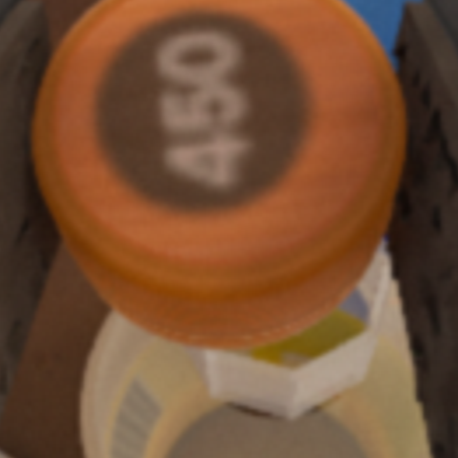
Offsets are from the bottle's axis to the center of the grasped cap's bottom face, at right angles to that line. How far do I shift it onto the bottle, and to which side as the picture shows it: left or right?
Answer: 5.9 mm to the right

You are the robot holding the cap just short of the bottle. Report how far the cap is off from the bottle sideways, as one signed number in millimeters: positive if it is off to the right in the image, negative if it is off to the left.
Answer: -5.9 mm

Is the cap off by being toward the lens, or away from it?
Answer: Away from the lens, 1.2 mm.

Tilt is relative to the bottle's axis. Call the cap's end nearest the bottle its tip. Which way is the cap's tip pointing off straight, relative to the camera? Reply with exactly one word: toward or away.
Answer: away

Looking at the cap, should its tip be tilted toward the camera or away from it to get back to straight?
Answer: toward
